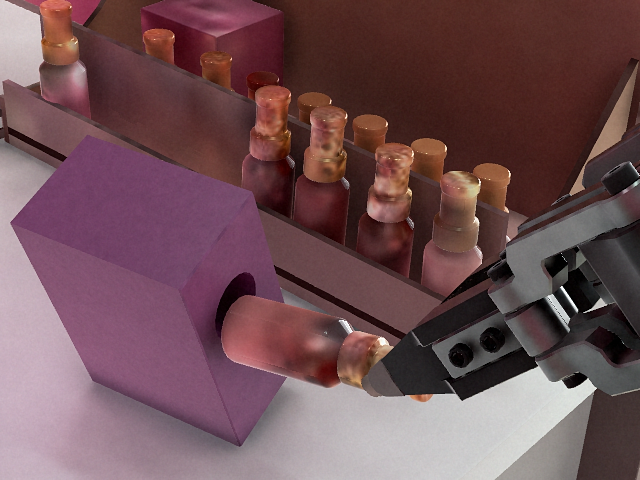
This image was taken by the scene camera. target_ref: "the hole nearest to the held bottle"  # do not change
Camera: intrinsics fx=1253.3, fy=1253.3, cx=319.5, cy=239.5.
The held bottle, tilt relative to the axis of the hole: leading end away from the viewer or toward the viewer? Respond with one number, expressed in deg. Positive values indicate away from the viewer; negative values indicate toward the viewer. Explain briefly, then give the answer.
If it were straight, the held bottle would be seen about 63° from end-on
It's seen about 59° from end-on
Its rear end leans 63 - 59 = 4° toward the viewer, so its leading end points away from the viewer
Final answer: 4
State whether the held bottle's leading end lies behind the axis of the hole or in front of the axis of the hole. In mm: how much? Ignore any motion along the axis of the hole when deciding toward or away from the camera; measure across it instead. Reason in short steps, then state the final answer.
Leading end at (237, 327), hole at (235, 306)
Gap along the axis ≈ 3.6 mm
Pushed straight in, it lands at (227, 322)
Its miss has a component of 2.3 px toward the viewer
Scale that way ≈ 1.66 px/mm
Offset = 2.3 / 1.66 = 1.4 mm
Final answer: 1.4 mm in front
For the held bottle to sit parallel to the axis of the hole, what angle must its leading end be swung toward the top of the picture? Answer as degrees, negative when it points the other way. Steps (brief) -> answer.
Leading end at (237, 327)
30 mm back along its center line: (331, 351)
If it were straight, that would be at (331, 364)
The difference has a component of 12.2 px toward the top of the picture
At about 3.79 px/mm, that's 12.2 / 3.79 = 3.2 mm
Its rear end leans asin(3.2 / 30) = 6° that way, so its leading end points toward the bottom of the picture
Final answer: 6
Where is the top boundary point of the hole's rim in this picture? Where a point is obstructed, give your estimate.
(249, 272)
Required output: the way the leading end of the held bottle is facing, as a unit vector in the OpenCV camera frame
[-0.86, -0.18, 0.48]
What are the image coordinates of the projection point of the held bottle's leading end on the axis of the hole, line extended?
(246, 310)
